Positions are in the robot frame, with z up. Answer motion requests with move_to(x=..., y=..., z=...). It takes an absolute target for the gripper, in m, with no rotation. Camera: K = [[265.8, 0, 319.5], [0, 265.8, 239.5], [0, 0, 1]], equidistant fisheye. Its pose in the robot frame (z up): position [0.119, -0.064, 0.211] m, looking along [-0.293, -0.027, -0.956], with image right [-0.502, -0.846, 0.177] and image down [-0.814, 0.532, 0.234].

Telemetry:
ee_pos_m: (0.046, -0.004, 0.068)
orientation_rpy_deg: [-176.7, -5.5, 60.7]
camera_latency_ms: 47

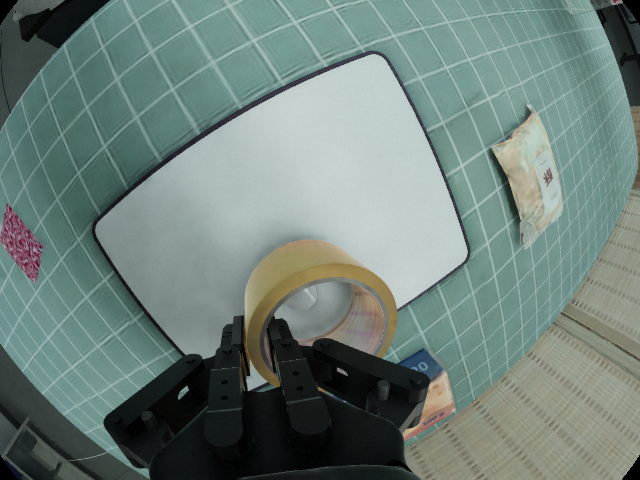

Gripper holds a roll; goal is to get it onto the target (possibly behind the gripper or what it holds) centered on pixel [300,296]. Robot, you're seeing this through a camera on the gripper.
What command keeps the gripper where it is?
move_to(x=0.046, y=-0.004, z=0.068)
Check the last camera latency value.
47 ms
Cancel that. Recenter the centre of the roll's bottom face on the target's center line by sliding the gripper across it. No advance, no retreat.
move_to(x=0.047, y=0.000, z=0.068)
